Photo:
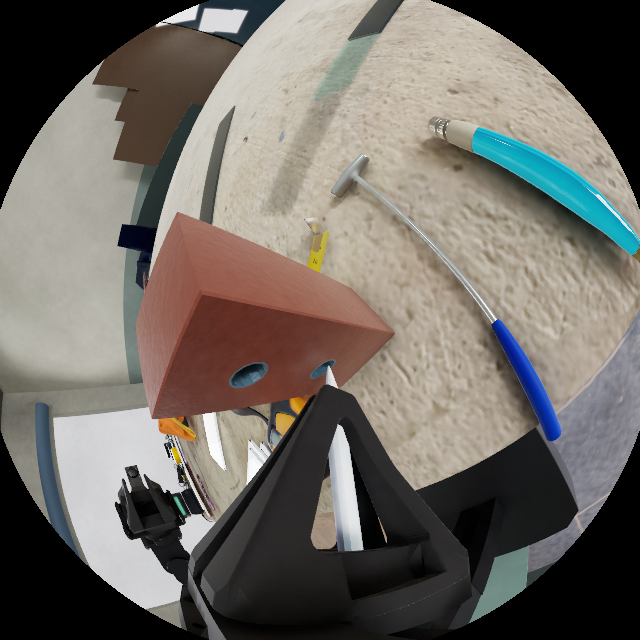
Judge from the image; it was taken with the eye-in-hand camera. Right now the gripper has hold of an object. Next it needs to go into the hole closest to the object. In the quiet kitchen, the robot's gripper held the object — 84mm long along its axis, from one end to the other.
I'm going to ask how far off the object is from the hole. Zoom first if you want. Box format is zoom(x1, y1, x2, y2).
zoom(290, 300, 390, 400)
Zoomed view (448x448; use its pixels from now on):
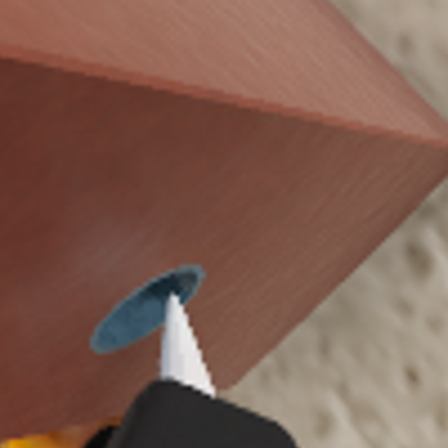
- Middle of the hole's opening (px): [148, 310]
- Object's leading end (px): [173, 297]
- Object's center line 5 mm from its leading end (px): [177, 337]
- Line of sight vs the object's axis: 50.9°
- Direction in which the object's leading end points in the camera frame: [-0.07, -0.63, 0.77]
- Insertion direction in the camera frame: [-0.55, -0.68, 0.48]
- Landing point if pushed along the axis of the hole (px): [166, 288]

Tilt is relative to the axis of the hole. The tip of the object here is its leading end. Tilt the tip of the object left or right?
Left

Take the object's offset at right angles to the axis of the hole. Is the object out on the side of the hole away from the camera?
No

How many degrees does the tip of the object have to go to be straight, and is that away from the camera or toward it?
24.4°, toward the camera

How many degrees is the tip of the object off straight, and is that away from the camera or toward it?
24.4°, away from the camera
